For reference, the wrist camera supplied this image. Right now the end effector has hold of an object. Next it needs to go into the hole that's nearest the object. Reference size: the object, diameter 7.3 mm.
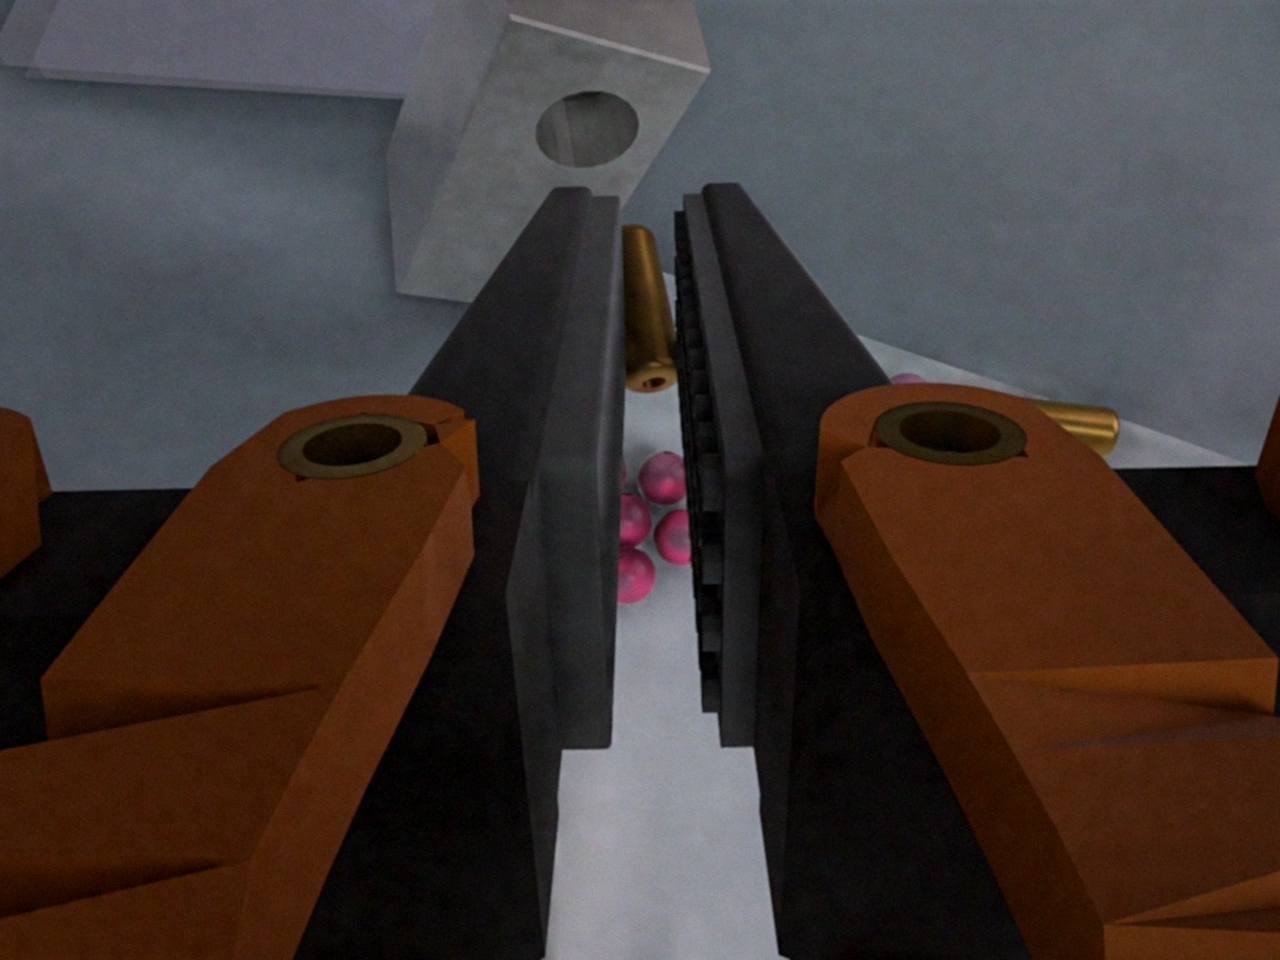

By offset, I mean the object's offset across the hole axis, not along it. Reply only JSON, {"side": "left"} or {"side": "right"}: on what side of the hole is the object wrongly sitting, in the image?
{"side": "right"}

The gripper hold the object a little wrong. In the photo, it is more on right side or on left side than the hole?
Right side

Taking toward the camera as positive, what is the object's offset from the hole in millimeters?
-2.1 mm

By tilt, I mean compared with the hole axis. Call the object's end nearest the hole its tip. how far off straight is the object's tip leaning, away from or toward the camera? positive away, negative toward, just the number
-4°
